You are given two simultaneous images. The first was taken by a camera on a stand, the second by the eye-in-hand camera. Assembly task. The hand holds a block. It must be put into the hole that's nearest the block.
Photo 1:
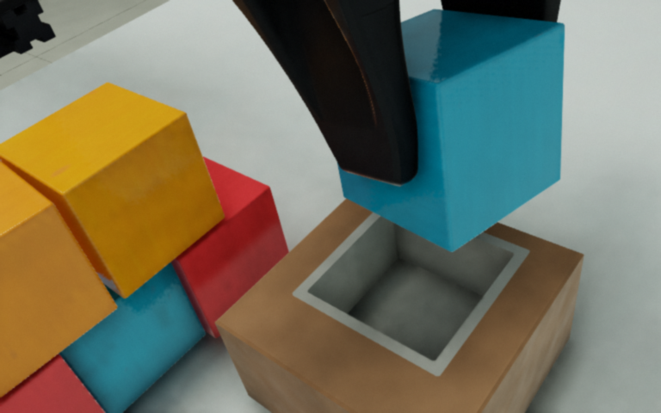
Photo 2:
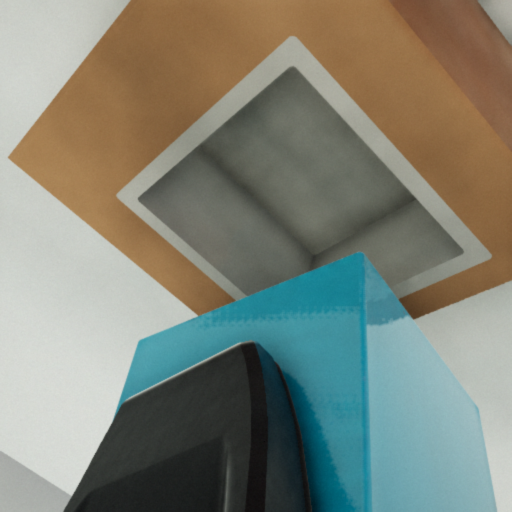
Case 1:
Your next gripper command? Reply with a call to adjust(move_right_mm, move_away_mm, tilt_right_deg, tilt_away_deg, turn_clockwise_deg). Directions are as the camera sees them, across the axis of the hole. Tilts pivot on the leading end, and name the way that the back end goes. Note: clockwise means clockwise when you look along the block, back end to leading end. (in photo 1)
adjust(-11.4, -10.3, 2, -10, -12)

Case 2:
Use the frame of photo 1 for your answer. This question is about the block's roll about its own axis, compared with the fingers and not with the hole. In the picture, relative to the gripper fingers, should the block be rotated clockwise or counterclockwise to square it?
It should be rotated counterclockwise.
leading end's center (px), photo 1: (448, 189)
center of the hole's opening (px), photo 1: (410, 272)
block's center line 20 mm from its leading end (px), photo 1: (442, 118)
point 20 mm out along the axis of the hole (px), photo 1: (404, 218)
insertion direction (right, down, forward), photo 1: [0.16, 0.74, 0.65]
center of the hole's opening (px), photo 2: (290, 224)
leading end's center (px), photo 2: (310, 373)
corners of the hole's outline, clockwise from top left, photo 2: (136, 199), (292, 63), (466, 252), (289, 333)
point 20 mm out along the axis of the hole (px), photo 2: (258, 309)
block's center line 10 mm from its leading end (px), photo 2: (307, 429)
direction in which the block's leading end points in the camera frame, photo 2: [0.11, -0.68, 0.73]
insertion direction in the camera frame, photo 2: [0.28, -0.66, 0.70]
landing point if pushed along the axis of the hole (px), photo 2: (333, 286)
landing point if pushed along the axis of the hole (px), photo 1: (450, 243)

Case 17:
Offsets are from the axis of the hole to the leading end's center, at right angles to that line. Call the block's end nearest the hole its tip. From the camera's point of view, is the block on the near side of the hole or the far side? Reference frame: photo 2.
The far side.

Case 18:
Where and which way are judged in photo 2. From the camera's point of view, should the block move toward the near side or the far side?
Toward the near side.
